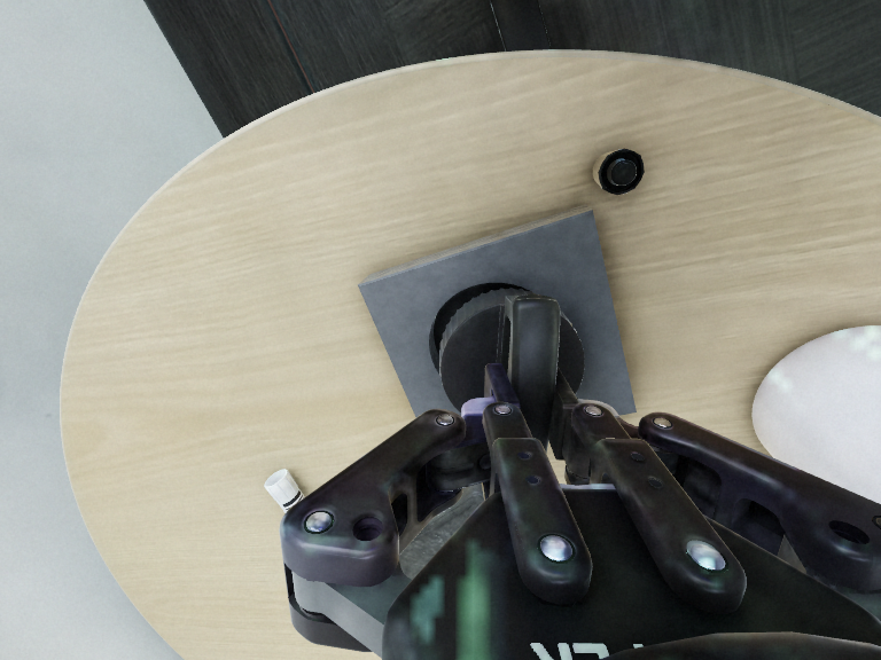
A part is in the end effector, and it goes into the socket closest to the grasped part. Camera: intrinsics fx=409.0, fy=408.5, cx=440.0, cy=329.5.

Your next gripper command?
Swing the part's rear end 8.9° left and 2.1° away from the camera, pivoting on its leading end. Move the part 5.5 mm left and 1.6 mm away from the camera. Then slide it straight in.
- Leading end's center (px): [505, 351]
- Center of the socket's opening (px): [495, 347]
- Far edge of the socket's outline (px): [491, 404]
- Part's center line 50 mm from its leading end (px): [523, 403]
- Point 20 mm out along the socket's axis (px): [493, 365]
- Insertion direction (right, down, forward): [0.16, -0.40, 0.90]
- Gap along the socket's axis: 6.4 mm
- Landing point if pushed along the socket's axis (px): [506, 346]
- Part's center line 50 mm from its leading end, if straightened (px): [503, 406]
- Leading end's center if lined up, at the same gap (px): [495, 353]
